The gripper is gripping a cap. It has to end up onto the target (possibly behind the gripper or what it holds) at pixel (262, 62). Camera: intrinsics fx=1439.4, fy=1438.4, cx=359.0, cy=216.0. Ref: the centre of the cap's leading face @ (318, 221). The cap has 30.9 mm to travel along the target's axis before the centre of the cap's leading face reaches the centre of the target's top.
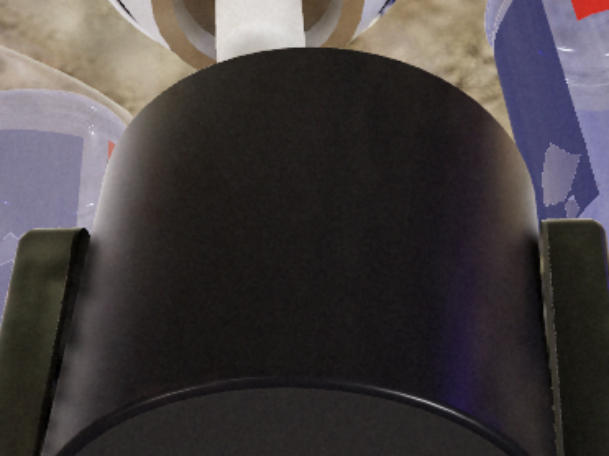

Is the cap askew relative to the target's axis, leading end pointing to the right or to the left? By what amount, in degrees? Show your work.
Leading end at (318, 221)
30 mm back along its center line: (306, 418)
If it were straight, that would be at (337, 422)
The difference has a component of 30.8 px to the left
At about 9.67 px/mm, that's 30.8 / 9.67 = 3.2 mm
Its rear end leans asin(3.2 / 30) = 6° that way, so its leading end points to the right
Answer: 6° right
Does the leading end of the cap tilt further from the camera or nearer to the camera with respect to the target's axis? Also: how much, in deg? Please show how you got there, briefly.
Leading end at (318, 221)
30 mm back along its center line: (306, 418)
If it were straight, that would be at (337, 422)
The difference has a component of 4.9 px nearer to the camera
At about 6.01 px/mm, that's 4.9 / 6.01 = 0.8 mm
Its rear end leans asin(0.8 / 30) = 2° that way, so its leading end points further from the camera
Answer: 2° further
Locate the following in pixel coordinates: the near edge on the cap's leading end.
(308, 44)
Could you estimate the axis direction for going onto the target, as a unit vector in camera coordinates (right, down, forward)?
[-0.08, -0.69, 0.72]
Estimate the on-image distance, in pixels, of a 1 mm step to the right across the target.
7.5
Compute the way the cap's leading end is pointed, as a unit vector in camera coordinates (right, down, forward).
[0.02, -0.67, 0.74]
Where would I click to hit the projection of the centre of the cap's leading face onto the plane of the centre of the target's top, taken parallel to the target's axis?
(303, 62)
